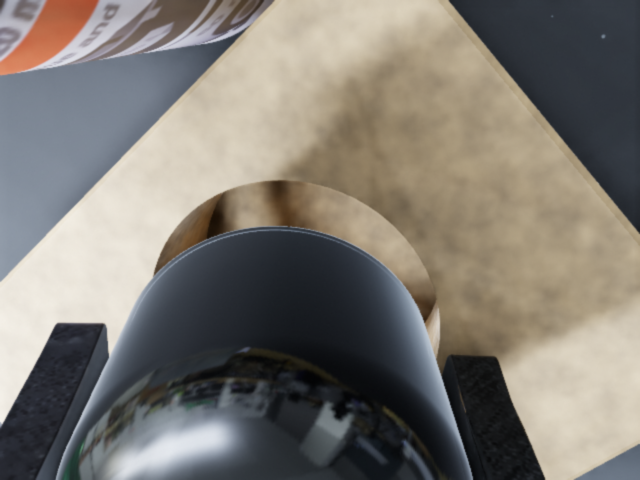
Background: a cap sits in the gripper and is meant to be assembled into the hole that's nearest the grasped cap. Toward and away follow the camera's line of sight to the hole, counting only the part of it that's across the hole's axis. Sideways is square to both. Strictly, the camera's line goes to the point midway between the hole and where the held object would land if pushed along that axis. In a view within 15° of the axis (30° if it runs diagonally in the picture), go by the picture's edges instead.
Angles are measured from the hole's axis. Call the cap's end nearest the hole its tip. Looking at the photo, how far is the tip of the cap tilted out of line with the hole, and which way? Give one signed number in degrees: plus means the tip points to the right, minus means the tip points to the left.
-11.5°
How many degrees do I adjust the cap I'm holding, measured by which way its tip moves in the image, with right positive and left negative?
11.5°
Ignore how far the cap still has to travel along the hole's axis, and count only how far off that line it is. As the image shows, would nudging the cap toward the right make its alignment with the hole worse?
Yes
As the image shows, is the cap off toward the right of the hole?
Yes
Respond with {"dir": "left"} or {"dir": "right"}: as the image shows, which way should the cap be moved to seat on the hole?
{"dir": "left"}
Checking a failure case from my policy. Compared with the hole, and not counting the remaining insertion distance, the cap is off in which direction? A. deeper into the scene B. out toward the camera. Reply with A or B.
A
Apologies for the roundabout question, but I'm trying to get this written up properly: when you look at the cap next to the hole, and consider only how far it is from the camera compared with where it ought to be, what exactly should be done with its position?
Move it closer to the camera
